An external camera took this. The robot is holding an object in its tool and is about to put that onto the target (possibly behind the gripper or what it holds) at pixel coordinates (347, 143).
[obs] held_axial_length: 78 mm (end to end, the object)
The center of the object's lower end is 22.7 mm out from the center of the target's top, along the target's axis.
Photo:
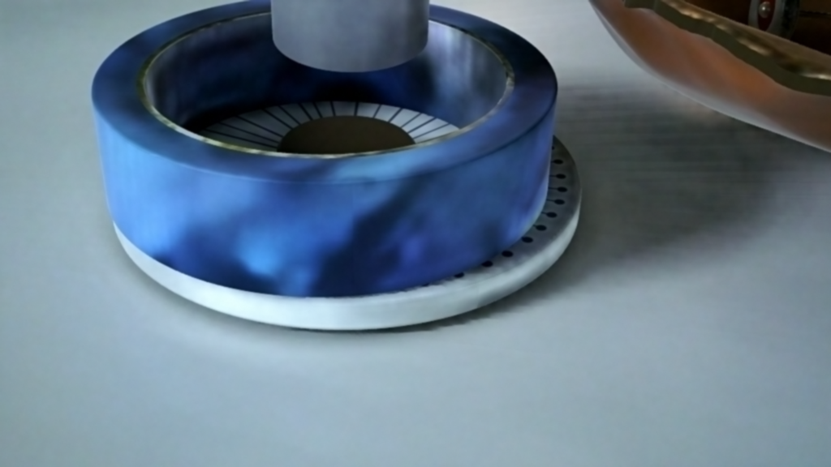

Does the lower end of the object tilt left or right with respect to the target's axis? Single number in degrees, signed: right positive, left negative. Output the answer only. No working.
0
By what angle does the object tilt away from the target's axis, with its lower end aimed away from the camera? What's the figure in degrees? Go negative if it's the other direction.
5
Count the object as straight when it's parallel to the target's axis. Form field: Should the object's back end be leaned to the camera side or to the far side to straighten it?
The back end should be leaned 5° to the far side.
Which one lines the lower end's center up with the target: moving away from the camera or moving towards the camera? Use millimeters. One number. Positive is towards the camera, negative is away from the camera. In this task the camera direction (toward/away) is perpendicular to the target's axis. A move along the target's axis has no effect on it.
4.1
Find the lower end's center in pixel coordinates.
x=350, y=34
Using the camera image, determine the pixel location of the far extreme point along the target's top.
x=346, y=113
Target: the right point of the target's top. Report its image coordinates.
x=417, y=143
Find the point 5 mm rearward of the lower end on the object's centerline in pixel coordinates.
x=350, y=12
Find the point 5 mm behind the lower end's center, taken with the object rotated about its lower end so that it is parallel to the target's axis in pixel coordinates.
x=350, y=11
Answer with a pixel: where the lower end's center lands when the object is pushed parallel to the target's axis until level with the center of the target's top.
x=351, y=135
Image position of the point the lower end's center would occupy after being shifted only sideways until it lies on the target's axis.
x=345, y=42
